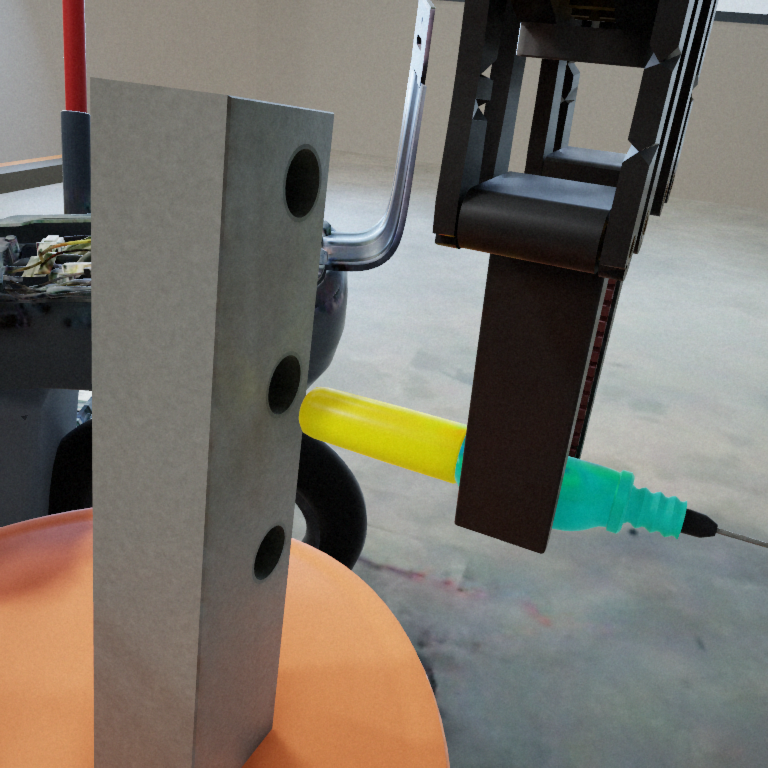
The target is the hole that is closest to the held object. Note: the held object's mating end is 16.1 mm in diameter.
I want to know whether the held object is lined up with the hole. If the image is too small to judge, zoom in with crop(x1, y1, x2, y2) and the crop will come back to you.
crop(210, 230, 520, 540)
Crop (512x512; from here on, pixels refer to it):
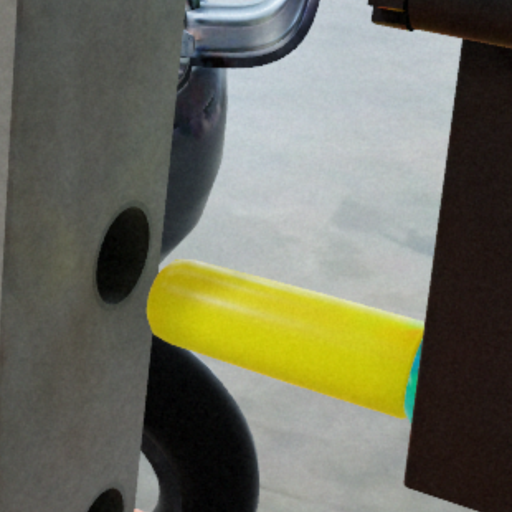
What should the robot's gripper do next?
Shift the held object 5.0 mm up in the image and 7.8 mm farther from the camera. Then slide it straight in.
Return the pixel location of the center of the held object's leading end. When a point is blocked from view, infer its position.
[158, 294]
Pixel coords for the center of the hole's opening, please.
[123, 255]
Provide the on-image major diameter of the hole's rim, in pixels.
101 px
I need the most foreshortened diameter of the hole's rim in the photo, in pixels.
47 px
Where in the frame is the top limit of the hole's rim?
[138, 207]
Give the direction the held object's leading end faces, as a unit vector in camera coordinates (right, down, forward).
[-0.91, -0.25, 0.32]
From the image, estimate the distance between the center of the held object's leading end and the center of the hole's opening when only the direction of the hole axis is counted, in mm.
13.0 mm
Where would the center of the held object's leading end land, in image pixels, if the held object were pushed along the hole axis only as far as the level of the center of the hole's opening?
[96, 276]
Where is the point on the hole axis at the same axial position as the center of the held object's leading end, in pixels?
[183, 273]
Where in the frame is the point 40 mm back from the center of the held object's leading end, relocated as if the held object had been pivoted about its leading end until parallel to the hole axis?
[366, 356]
